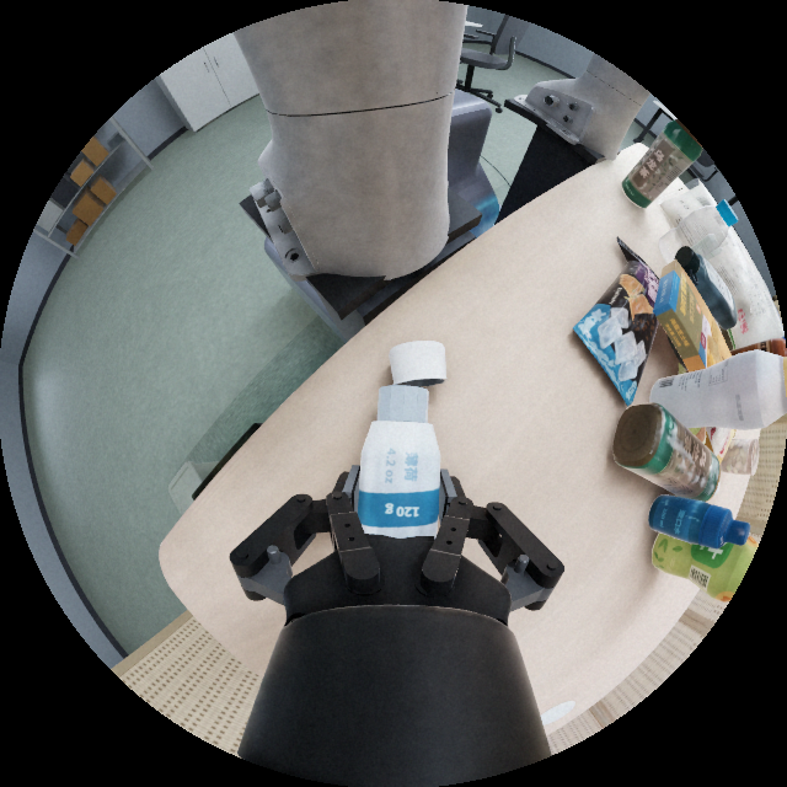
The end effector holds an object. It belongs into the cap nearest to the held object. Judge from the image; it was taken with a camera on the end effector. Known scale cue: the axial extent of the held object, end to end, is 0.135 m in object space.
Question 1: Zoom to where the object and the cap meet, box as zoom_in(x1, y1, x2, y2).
zoom_in(310, 310, 570, 570)
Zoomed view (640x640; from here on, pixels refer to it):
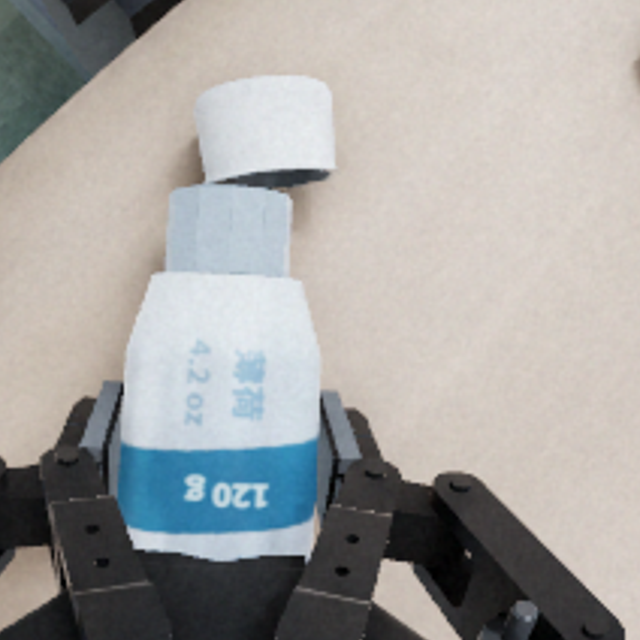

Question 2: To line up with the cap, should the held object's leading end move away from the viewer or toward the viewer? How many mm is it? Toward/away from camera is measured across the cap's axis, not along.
Unclear from this view: probably between 1.0 mm away and 25.0 mm away. I'd look again from closer, or from another side.

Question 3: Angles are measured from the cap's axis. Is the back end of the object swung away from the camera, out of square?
No

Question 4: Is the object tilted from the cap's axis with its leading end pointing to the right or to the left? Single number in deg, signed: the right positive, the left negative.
8
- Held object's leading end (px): (230,196)
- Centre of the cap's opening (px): (271,180)
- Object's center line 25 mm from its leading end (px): (226,290)
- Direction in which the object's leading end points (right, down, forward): [0.05, -0.98, 0.17]
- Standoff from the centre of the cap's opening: 4.6 mm
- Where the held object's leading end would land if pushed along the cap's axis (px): (229,179)
